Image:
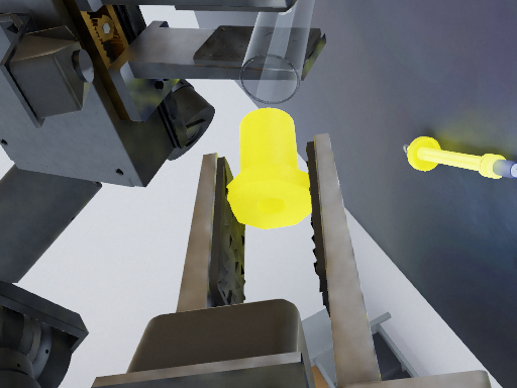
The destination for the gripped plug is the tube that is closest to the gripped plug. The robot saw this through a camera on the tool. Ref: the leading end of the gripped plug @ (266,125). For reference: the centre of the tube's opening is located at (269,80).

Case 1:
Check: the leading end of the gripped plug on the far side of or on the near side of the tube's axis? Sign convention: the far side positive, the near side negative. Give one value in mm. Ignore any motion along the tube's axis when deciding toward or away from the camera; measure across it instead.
3

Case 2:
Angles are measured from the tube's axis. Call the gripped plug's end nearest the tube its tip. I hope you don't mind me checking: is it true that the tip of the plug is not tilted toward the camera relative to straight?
No

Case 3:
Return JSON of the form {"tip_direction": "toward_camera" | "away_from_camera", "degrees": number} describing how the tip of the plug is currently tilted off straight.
{"tip_direction": "toward_camera", "degrees": 7}

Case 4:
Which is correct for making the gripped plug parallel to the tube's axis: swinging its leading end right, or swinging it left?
right

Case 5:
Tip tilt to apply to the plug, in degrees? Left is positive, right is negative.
-13°

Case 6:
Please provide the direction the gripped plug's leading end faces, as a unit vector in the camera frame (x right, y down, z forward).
[-0.06, -0.82, 0.57]

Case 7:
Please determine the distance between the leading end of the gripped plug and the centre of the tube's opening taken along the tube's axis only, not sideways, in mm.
18 mm

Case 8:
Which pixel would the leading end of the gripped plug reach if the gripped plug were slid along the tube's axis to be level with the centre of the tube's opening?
(275,89)
